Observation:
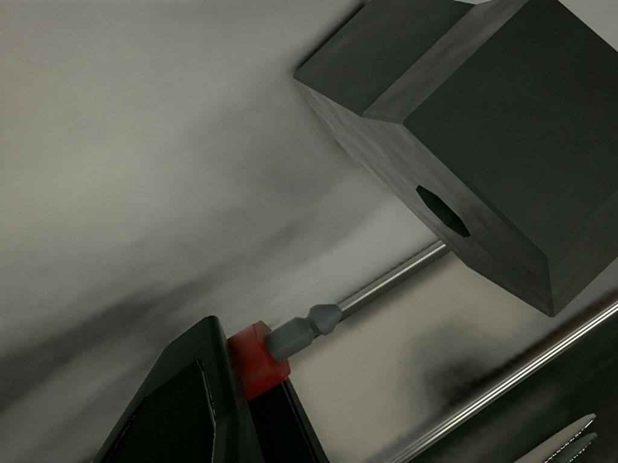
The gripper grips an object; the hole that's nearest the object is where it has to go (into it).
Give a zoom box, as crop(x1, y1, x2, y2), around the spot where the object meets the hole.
crop(190, 153, 500, 463)
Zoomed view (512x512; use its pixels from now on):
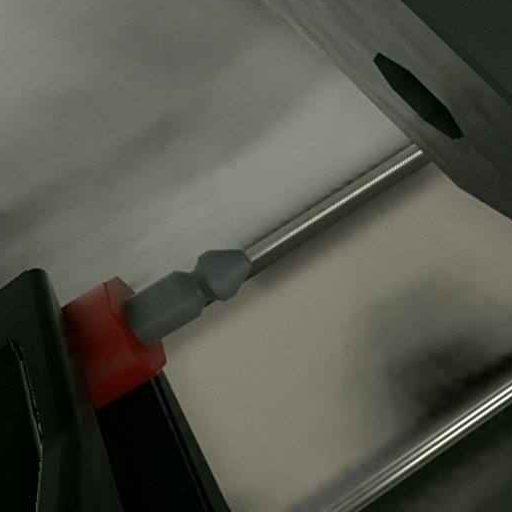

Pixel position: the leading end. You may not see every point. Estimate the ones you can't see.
[247, 257]

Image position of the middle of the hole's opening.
[417, 97]

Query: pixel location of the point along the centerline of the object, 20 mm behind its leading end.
[102, 343]

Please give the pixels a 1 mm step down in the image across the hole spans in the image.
9.3

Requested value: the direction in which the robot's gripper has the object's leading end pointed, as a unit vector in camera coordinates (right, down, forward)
[0.84, -0.53, -0.14]

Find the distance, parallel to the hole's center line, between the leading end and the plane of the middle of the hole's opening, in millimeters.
26 mm

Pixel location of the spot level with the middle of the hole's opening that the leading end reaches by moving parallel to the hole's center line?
[411, 101]

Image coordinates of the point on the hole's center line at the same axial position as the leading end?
[247, 259]

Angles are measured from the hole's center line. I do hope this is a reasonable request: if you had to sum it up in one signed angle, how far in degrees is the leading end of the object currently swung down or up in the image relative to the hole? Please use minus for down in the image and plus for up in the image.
-13°

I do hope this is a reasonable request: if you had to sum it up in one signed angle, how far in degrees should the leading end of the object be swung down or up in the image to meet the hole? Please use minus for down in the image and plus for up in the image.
+13°

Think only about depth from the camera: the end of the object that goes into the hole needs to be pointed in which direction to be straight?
Away from the camera

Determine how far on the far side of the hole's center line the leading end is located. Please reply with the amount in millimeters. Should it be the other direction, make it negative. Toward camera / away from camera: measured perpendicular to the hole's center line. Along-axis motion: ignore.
4
